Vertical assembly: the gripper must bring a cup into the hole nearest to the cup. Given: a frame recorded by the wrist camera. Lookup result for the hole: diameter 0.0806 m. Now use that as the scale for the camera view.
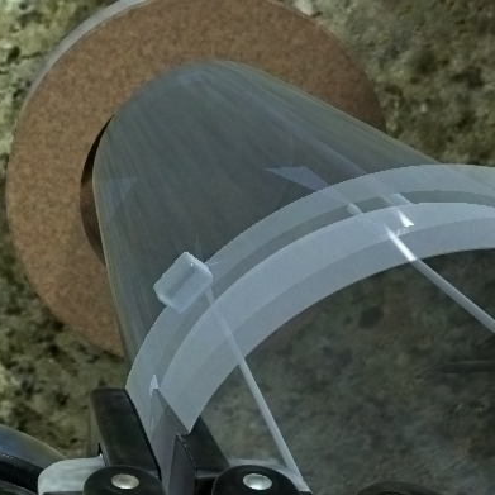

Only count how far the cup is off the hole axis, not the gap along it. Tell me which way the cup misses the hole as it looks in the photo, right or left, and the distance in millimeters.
Left, 1.3 millimeters
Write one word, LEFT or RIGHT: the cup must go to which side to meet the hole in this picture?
RIGHT
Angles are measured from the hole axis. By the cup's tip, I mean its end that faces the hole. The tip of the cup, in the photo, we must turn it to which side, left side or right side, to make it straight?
right
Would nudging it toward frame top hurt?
Yes
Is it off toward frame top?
Yes
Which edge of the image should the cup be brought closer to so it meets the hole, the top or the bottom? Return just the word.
bottom
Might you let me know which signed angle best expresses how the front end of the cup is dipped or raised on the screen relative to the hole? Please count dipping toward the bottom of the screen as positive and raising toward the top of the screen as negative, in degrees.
-8.4°
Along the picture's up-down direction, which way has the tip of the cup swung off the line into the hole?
Upward
